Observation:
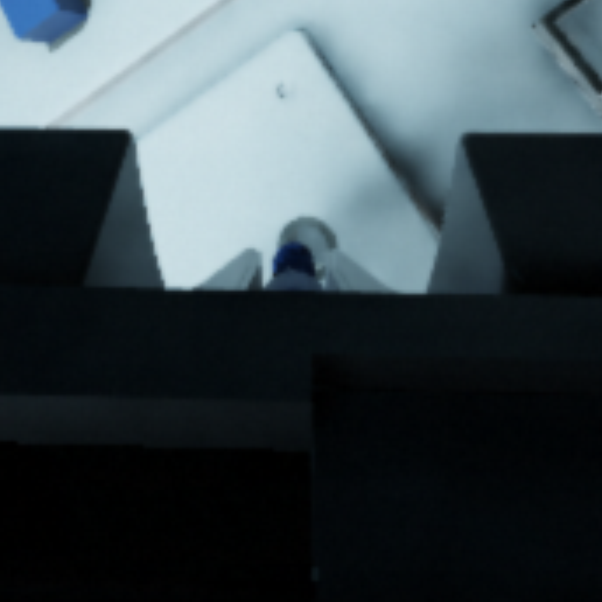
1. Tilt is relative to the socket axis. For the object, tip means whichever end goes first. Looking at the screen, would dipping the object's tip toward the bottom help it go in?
Yes

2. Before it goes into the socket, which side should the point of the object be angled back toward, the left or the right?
It should be angled back toward the right.

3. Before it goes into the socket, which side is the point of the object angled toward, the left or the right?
It's angled toward the left.

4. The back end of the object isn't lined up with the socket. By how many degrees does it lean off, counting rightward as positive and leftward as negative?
+11°
